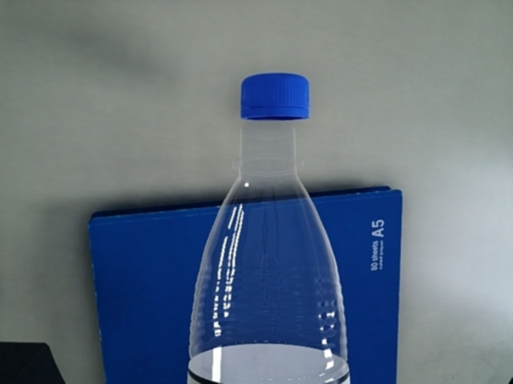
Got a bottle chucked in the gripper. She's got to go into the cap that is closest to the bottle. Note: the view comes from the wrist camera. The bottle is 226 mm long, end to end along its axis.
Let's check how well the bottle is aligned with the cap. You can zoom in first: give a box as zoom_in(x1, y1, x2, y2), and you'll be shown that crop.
zoom_in(100, 70, 410, 380)
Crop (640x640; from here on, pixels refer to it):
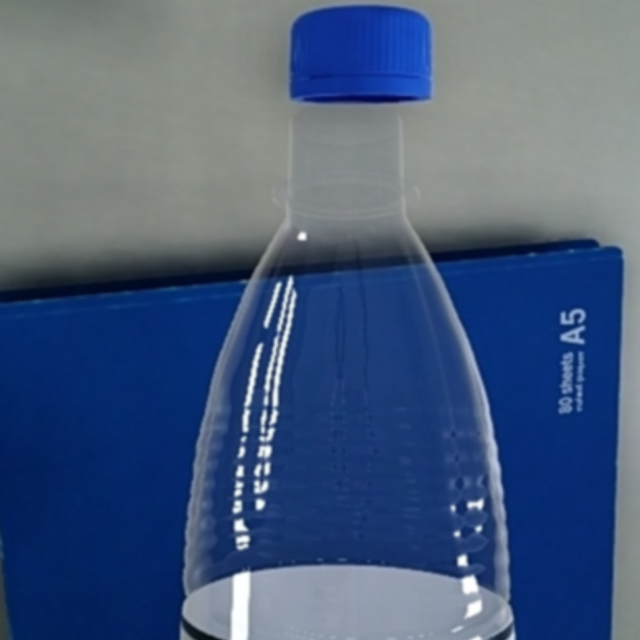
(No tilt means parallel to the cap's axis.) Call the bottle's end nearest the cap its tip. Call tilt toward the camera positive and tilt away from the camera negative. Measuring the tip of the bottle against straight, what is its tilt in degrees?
-21°
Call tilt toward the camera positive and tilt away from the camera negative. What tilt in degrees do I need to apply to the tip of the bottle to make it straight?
+21°
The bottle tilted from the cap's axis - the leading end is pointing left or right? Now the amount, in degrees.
0 degrees
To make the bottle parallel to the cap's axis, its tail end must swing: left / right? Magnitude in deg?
0 degrees
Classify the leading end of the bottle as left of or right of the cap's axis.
Left
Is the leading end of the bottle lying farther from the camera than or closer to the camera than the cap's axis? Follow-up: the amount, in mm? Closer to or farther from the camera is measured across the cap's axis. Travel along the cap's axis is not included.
Unclear from this view: probably between 11.0 mm closer and 10.0 mm farther. A closer look or another angle would help.
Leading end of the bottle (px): [345, 124]
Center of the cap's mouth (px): [360, 99]
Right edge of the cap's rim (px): [419, 98]
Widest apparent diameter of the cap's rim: 117 px
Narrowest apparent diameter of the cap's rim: 9 px
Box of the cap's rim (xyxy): [301, 94, 419, 103]
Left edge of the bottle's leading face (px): [289, 125]
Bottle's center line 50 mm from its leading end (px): [346, 349]
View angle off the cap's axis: 86 degrees
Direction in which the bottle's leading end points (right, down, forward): [0.01, -0.98, 0.22]
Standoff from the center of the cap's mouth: 5.6 mm
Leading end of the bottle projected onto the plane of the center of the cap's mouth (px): [345, 99]
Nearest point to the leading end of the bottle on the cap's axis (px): [360, 124]
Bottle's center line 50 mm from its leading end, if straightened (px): [345, 341]
